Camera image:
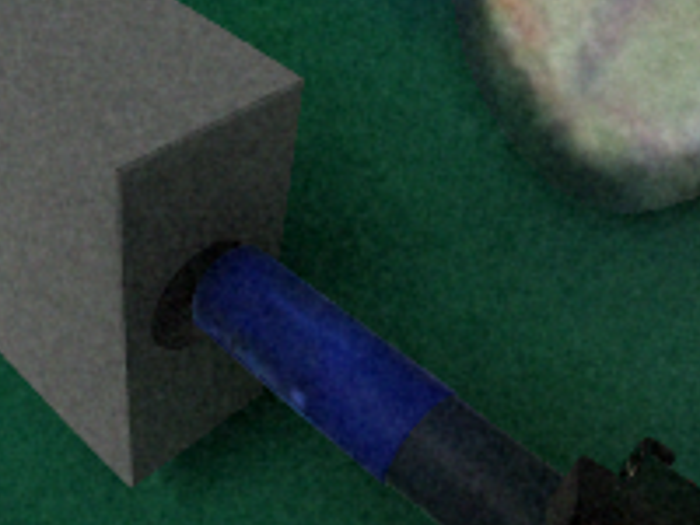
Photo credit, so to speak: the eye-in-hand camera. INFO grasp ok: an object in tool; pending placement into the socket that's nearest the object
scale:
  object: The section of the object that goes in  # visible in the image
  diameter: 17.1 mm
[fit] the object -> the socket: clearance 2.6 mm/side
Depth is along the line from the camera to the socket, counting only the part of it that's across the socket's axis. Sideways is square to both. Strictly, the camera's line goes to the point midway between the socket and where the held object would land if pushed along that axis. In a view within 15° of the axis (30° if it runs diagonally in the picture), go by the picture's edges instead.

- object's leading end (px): (224, 283)
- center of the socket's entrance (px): (202, 296)
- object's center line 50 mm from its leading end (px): (462, 470)
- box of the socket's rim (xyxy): [151, 239, 250, 350]
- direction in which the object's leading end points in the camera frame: [-0.75, -0.53, 0.40]
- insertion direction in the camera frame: [-0.75, -0.54, 0.39]
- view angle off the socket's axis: 60°

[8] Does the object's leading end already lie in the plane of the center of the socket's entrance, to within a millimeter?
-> no
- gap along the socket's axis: 2.8 mm
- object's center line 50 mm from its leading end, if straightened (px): (461, 471)
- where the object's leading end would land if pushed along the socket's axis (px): (213, 274)

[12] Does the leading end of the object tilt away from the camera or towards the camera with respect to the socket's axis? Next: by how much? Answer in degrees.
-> 0°

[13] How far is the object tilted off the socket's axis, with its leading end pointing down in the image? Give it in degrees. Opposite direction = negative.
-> 0

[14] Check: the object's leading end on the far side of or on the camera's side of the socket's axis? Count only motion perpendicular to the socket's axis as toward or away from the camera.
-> camera's side

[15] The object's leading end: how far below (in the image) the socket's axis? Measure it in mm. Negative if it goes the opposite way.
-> -3.9

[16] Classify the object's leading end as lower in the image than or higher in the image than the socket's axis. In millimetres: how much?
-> higher, 3.9 mm
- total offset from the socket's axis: 4.4 mm
